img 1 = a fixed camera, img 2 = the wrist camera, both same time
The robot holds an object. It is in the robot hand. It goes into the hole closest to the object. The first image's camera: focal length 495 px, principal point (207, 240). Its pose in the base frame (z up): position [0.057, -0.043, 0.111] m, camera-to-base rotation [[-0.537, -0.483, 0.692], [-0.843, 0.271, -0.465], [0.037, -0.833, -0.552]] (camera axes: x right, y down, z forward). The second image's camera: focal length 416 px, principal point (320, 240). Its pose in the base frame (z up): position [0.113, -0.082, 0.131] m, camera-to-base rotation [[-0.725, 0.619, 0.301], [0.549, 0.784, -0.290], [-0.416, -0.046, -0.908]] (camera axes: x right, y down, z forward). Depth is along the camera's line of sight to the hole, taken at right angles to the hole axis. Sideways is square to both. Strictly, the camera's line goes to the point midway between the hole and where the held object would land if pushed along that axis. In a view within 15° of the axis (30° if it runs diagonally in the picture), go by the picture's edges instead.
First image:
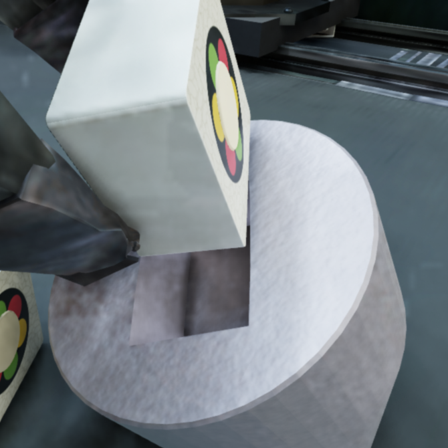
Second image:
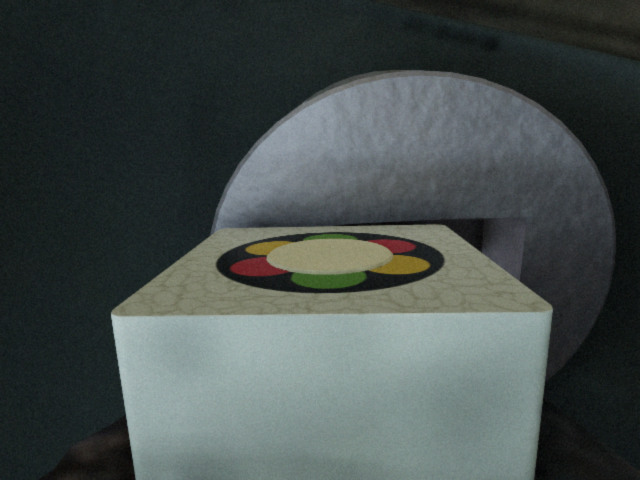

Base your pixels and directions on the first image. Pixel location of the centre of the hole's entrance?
(192, 245)
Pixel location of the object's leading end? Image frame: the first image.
(200, 181)
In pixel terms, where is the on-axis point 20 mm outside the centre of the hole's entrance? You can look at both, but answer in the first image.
(144, 185)
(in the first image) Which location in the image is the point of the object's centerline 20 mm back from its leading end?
(169, 110)
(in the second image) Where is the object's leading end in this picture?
(332, 285)
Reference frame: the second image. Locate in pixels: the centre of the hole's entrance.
(404, 285)
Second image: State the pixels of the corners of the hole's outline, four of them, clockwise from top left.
(287, 227), (527, 215), (512, 339), (300, 345)
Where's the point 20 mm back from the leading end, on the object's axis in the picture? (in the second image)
(331, 337)
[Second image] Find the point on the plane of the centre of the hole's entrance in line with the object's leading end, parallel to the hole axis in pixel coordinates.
(332, 273)
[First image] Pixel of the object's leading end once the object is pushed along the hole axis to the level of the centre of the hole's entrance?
(209, 195)
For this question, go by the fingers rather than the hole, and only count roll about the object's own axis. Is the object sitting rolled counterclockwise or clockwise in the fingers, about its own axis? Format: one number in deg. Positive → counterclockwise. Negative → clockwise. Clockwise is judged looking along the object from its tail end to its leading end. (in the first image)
-1
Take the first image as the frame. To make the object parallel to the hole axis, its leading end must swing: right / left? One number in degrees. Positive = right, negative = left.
7
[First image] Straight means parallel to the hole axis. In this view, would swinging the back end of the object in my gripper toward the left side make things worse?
No
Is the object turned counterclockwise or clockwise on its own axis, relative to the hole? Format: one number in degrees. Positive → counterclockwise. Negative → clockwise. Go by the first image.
-2
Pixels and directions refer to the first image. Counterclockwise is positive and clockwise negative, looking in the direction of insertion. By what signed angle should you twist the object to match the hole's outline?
+2°
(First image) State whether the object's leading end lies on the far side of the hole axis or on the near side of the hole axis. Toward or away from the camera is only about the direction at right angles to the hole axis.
Far side
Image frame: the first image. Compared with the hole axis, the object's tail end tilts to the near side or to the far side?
Near side
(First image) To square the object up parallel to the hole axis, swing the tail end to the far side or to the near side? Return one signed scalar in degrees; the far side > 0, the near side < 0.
6
